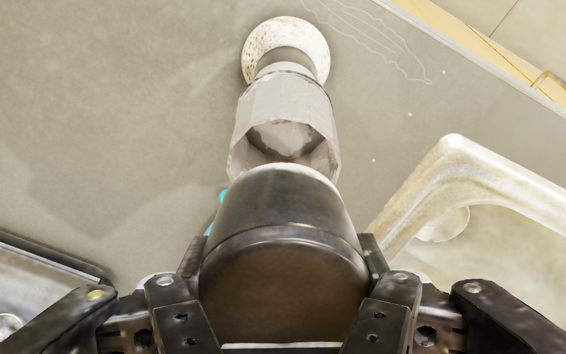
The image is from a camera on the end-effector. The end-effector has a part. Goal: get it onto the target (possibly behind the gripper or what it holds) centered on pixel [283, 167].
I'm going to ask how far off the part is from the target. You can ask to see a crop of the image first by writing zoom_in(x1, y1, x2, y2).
zoom_in(110, 30, 420, 340)
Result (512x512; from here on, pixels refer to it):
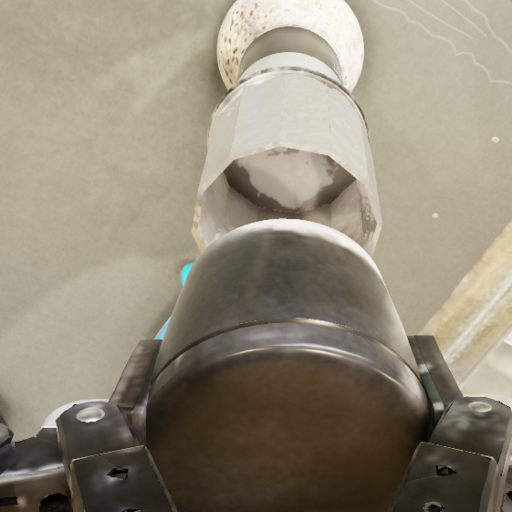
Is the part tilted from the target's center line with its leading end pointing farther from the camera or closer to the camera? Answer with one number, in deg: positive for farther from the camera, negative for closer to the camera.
-1
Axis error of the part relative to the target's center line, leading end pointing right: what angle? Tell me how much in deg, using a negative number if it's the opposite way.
-1
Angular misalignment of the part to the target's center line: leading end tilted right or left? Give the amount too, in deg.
left, 1°
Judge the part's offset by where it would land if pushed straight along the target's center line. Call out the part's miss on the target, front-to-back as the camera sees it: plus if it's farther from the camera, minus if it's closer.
+11.0 mm
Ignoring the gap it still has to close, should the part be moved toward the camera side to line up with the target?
Yes
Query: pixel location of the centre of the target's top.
(286, 227)
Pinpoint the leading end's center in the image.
(284, 303)
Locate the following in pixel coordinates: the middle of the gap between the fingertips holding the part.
(287, 372)
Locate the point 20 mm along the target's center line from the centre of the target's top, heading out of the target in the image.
(284, 270)
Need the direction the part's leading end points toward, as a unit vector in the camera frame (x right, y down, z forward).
[0.00, -0.54, 0.84]
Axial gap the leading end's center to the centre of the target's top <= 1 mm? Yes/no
no
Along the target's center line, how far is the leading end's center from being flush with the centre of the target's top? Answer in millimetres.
18.2 mm
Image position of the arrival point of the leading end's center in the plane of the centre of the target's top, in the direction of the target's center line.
(285, 263)
